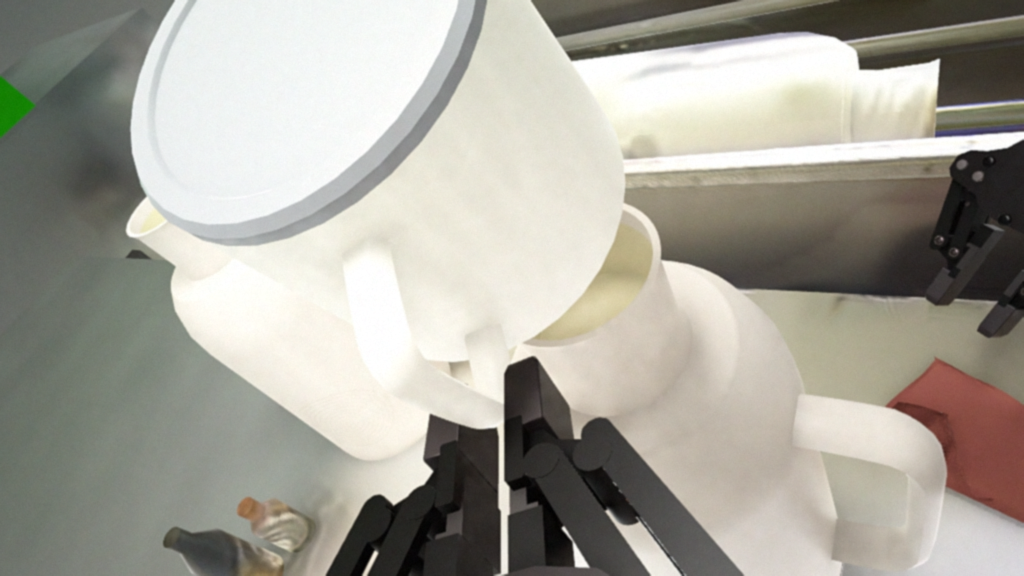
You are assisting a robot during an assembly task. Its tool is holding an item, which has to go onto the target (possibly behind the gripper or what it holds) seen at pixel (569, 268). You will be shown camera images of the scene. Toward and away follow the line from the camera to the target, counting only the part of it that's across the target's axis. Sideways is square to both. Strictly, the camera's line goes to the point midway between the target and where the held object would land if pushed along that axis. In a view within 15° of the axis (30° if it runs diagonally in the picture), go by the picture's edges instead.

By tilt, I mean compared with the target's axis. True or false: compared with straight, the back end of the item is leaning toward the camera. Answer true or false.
true
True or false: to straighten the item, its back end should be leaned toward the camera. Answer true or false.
false
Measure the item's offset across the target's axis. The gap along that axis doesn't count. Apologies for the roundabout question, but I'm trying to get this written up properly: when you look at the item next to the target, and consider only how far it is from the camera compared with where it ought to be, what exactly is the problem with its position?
It's too close to the camera
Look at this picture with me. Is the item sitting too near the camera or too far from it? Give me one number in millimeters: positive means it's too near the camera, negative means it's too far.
+1.1 mm
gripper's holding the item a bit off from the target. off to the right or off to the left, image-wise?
to the left
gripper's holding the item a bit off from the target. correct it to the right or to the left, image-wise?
to the right
